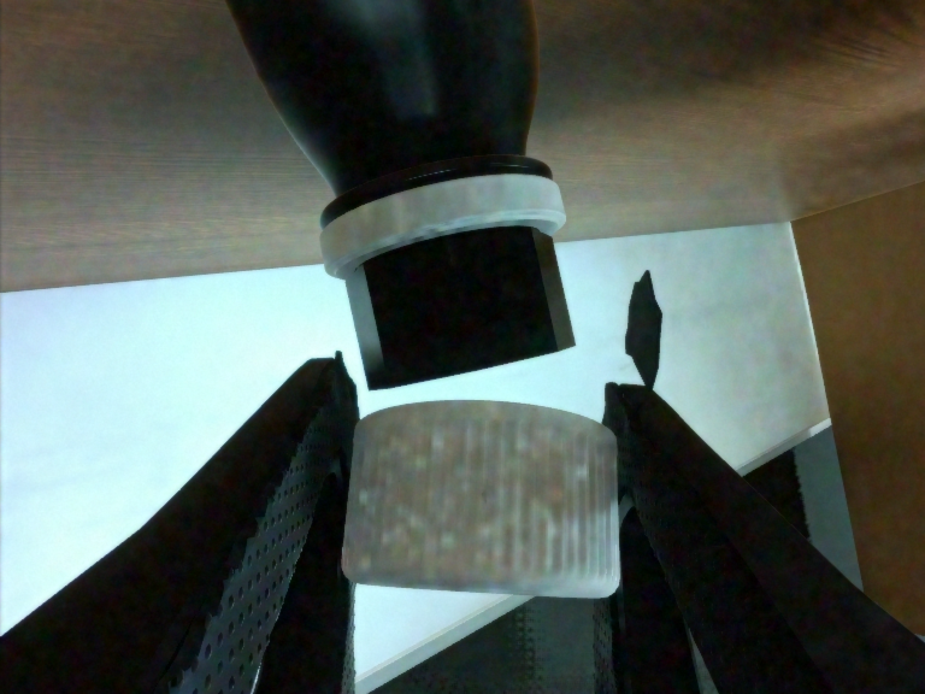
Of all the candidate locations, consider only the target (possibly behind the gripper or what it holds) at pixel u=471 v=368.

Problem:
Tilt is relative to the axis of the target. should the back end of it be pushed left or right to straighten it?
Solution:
right

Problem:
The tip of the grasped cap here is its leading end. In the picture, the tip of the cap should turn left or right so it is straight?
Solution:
left

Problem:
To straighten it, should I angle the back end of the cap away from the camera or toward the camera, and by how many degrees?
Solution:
Away from the camera, 24 degrees

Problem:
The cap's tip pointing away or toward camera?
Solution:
away

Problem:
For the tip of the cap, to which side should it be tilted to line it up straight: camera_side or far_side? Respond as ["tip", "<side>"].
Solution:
["tip", "camera_side"]
